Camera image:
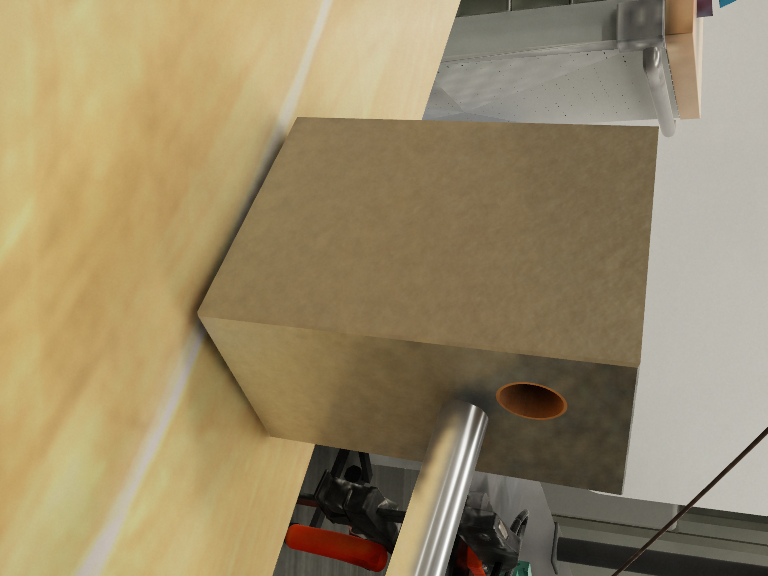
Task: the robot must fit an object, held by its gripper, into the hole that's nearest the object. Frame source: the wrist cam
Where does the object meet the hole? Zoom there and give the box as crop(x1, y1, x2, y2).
crop(310, 266, 620, 576)
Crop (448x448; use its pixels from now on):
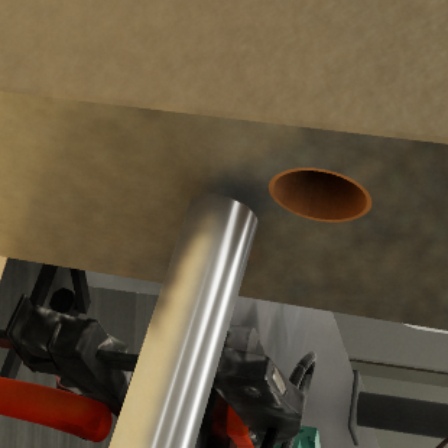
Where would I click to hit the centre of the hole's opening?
(319, 195)
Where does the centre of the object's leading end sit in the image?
(224, 210)
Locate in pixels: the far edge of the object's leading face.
(222, 226)
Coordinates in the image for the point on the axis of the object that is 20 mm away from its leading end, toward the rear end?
(173, 377)
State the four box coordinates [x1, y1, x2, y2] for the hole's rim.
[273, 170, 367, 219]
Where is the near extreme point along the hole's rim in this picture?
(325, 172)
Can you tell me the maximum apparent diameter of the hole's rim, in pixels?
95 px
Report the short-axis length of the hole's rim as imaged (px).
47 px
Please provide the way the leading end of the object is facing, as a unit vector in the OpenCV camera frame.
[0.32, -0.76, 0.56]
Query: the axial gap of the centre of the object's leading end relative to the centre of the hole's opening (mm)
2.1 mm
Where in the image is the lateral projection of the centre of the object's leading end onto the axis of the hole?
(316, 212)
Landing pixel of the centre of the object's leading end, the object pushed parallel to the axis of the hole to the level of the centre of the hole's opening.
(228, 194)
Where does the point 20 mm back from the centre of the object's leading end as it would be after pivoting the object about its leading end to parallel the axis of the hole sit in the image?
(185, 379)
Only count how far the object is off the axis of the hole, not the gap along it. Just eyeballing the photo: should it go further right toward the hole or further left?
It should go further right.
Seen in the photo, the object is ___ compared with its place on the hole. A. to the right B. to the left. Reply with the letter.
B
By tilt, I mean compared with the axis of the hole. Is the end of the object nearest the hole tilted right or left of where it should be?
right
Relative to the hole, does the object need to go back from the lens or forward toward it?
Forward toward the lens, 4.1 mm.
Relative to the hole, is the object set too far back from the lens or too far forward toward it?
Too far back from the lens, 4.1 mm.
